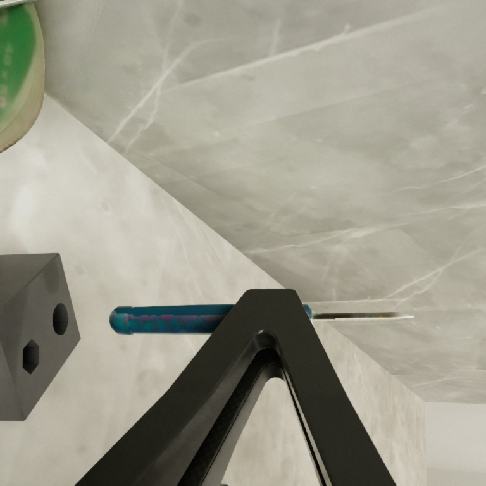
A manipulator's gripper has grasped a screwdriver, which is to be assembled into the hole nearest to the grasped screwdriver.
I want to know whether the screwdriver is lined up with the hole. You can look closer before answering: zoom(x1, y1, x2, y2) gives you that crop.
zoom(0, 210, 250, 460)
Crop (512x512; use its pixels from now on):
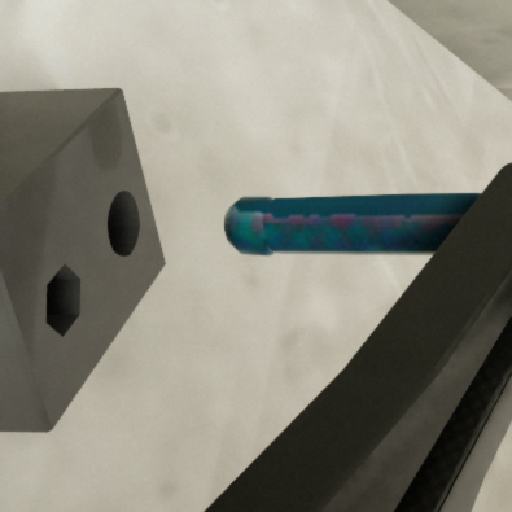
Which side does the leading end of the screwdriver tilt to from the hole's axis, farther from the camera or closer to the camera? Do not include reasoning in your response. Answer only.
Farther
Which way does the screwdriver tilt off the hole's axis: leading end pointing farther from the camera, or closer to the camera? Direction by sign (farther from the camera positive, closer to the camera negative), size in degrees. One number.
4
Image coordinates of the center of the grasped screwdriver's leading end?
(230, 225)
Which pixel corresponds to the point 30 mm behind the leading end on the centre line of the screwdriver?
(444, 222)
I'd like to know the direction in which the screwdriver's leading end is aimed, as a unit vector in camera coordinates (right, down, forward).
[-0.98, 0.04, 0.20]
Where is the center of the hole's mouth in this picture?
(124, 224)
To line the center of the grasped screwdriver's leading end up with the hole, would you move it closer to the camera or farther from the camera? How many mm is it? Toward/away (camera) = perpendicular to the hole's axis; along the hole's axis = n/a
Farther, 0.1 mm
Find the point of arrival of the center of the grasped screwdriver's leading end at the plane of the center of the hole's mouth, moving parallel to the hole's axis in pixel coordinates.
(123, 227)
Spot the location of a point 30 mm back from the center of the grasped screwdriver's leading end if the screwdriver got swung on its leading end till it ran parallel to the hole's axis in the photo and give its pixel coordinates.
(447, 222)
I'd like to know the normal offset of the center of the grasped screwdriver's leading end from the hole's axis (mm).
0.4 mm
